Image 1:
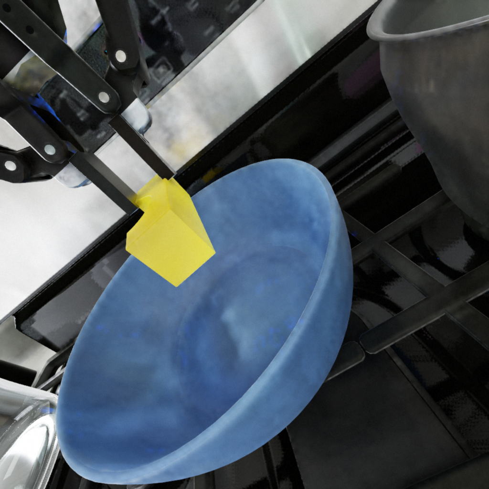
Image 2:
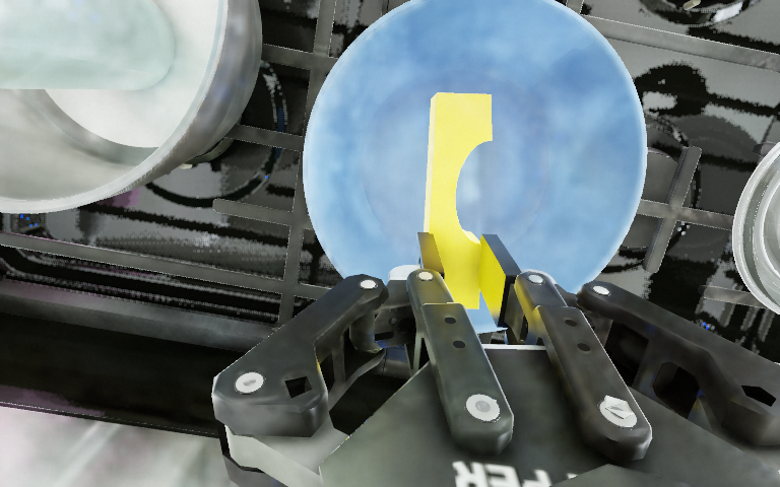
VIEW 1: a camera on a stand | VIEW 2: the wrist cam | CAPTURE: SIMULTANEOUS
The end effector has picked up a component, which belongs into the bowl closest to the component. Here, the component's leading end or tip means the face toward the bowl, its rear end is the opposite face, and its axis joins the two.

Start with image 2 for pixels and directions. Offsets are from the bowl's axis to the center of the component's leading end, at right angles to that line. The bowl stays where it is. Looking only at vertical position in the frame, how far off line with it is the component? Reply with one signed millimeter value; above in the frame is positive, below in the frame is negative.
-10 mm

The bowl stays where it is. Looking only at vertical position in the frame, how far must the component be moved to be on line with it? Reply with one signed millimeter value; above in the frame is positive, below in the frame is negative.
+10 mm

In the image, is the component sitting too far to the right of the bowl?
No

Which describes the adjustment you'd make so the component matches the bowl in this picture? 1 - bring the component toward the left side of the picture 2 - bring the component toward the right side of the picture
2

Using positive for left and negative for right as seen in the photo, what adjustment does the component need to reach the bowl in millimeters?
-13 mm
